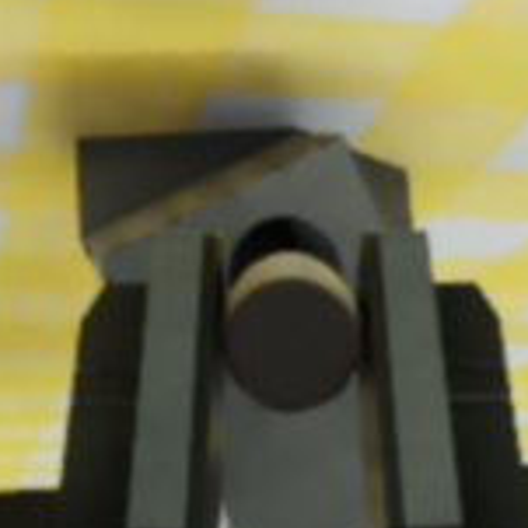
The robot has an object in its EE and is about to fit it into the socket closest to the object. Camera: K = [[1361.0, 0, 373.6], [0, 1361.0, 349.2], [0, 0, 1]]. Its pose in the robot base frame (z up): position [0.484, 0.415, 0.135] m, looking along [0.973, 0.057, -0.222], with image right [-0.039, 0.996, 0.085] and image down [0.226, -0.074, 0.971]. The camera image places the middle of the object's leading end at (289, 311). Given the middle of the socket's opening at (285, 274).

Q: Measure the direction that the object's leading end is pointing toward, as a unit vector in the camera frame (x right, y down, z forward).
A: [-0.06, -0.09, 0.99]

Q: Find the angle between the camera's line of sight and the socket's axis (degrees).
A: 13°

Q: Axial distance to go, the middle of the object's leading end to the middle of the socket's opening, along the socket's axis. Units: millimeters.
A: Can't tell exactly from nearly end-on: probably 4 to 25 mm. A side view would help.

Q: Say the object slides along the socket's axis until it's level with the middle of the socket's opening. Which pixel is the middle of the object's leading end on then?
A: (264, 296)

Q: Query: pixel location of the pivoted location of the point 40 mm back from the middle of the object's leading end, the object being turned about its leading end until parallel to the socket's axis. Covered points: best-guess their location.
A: (372, 358)

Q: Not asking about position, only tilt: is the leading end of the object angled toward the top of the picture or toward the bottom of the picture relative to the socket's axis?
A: down

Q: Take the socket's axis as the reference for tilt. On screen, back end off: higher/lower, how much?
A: Higher, 4°

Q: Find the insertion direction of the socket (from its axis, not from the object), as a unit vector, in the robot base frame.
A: [0.90, -0.21, -0.38]

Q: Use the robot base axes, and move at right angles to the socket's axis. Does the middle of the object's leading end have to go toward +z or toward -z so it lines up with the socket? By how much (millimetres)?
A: -z, 2.9 mm

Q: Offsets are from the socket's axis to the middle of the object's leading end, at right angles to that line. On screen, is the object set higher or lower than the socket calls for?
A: lower

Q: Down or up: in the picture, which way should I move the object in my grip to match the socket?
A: up

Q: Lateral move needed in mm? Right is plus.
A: 3.1 mm

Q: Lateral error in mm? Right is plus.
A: -3.1 mm

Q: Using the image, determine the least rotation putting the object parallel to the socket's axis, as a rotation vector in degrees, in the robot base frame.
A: [-4, 4, -11]

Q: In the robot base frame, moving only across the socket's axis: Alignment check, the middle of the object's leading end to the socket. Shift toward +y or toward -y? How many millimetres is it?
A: +y, 3.2 mm

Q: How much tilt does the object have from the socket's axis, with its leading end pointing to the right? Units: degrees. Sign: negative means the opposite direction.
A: 12

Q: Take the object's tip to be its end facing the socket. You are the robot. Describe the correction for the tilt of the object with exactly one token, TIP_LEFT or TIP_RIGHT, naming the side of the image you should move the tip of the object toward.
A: TIP_LEFT
